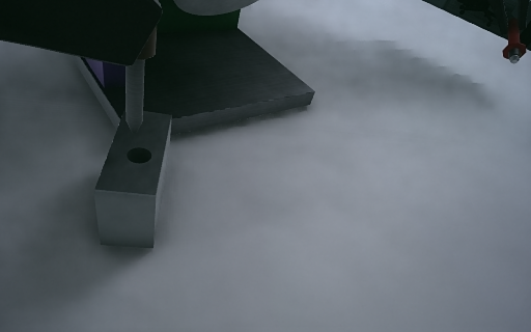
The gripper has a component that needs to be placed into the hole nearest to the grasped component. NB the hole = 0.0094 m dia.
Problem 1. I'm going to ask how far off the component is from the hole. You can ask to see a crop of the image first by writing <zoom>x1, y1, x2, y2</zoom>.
<zoom>70, 80, 190, 200</zoom>
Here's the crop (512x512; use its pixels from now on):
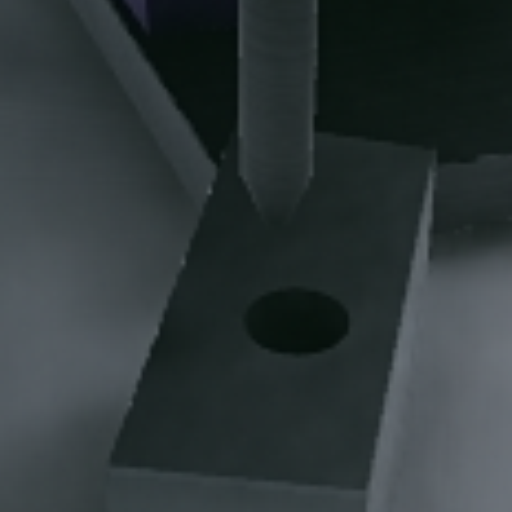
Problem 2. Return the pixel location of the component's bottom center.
[276, 223]
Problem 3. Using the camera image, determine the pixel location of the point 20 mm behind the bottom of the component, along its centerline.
[278, 38]
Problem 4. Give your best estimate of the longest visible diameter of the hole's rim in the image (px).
106 px
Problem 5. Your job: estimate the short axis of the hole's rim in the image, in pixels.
66 px
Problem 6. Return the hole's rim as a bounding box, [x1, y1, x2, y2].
[244, 288, 349, 355]
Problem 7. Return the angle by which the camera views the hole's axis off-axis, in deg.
48 degrees
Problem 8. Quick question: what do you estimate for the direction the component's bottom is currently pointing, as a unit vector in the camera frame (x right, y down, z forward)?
[-0.26, 0.71, 0.65]
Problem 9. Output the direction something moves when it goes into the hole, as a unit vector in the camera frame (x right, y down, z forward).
[-0.24, 0.72, 0.65]
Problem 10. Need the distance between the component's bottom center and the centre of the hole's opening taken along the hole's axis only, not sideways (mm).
7.8 mm
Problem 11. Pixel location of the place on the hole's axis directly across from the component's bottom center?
[297, 257]
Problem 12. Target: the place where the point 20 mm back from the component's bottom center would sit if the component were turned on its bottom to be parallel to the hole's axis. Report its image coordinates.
[274, 36]
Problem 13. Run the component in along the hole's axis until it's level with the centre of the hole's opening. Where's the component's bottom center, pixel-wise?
[276, 287]
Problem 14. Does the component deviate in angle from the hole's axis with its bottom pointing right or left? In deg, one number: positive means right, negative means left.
-1
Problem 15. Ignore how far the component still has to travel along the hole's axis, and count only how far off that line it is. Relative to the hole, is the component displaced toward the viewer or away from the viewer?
Away from the viewer
